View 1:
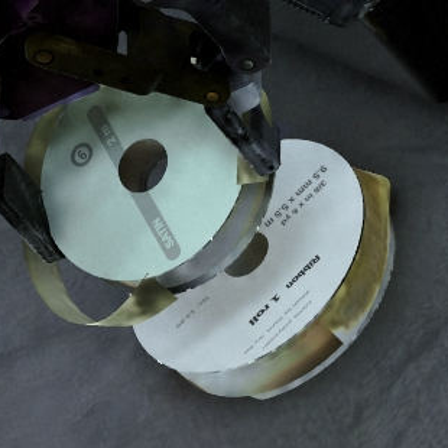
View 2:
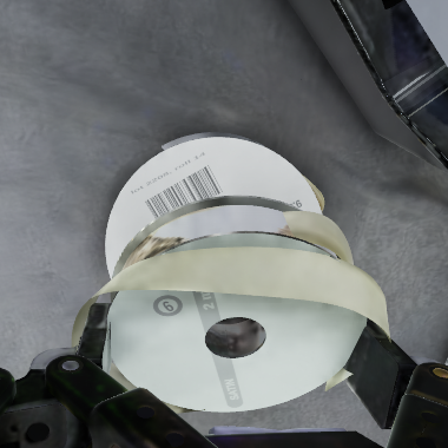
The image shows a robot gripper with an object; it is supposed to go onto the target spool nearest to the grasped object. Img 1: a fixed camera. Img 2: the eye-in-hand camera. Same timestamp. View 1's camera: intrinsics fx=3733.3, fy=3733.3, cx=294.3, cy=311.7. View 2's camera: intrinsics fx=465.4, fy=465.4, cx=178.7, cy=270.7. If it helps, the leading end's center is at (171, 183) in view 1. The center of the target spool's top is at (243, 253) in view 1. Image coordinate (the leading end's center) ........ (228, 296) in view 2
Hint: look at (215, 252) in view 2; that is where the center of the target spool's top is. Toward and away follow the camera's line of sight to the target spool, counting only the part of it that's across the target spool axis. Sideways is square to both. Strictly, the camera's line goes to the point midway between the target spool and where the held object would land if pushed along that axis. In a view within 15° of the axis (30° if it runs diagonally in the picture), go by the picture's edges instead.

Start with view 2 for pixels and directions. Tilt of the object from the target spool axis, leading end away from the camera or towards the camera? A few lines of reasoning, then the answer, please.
If it were straight, the object would be seen about 26° from end-on
It's seen about 44° from end-on
Its tail end leans 44 - 26 = 18° away from the camera, so its leading end points towards the camera
Answer: Towards
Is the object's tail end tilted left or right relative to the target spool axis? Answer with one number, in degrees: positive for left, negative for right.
7
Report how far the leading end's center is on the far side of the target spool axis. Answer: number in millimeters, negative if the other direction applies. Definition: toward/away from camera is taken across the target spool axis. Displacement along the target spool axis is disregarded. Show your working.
View 2: leading end at (228, 296), target spool at (215, 252)
View 1: leading end at (171, 183), target spool at (243, 253)
Let g be the gap along the axis, d the offset away from view 2's camera, and s the offset to the right in view 2
s ≈ -0.9 mm
In view 2 it looks 16.2 mm out along the axis: 0.35 g + 0.94 d + 0.01 s = 16.2
In view 1 it looks 35.0 mm out along the axis: 0.76 g - 0.64 d - 0.09 s = 35.0
Solving: g = 46.0 mm, d = 0.1 mm
Answer: 0.1
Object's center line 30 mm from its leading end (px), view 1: (127, 156)
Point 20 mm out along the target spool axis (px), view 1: (213, 222)
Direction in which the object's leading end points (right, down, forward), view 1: [0.48, 0.28, 0.83]
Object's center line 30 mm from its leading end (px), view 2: (239, 363)
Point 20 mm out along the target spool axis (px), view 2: (221, 269)
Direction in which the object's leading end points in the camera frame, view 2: [-0.03, -0.64, 0.77]
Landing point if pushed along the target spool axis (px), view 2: (214, 253)
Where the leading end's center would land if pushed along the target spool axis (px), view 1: (242, 255)
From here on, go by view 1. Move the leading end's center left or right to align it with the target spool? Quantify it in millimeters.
Right, 0.9 mm
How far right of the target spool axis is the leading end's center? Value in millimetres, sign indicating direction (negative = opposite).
-0.9
